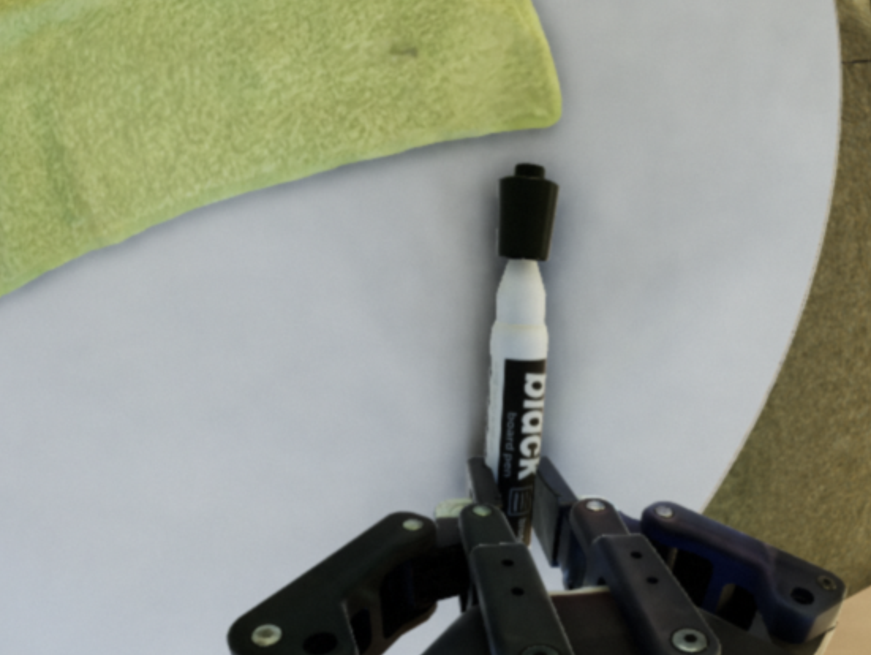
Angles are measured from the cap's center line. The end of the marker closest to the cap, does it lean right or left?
It leans left.
